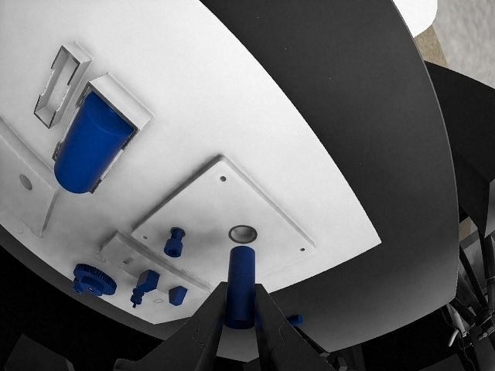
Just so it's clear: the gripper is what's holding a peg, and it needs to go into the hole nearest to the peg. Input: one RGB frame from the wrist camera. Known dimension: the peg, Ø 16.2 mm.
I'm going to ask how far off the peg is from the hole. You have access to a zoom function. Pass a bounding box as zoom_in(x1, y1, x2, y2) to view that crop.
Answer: zoom_in(150, 190, 320, 360)
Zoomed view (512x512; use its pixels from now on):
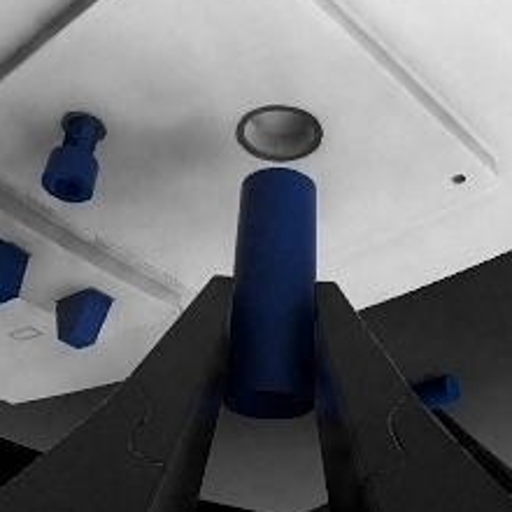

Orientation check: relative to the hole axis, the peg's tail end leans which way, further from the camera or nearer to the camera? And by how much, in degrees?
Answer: 0°

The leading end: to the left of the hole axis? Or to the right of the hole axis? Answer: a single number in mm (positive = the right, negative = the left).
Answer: 0.4

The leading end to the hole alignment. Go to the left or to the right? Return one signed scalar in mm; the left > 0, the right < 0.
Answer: 0.4

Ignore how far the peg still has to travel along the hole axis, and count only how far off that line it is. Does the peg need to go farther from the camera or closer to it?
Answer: Farther from the camera, by 7.4 mm.
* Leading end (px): (278, 188)
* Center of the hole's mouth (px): (279, 134)
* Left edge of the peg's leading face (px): (241, 186)
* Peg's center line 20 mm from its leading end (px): (274, 269)
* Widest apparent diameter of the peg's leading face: 76 px
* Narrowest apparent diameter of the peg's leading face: 44 px
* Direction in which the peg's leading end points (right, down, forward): [0.03, -0.61, 0.79]
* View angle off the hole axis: 49°

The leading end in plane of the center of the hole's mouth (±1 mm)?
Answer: No
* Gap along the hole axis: 21.7 mm
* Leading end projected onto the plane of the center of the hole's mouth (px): (281, 114)
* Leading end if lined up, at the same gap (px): (276, 207)
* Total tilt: 1°
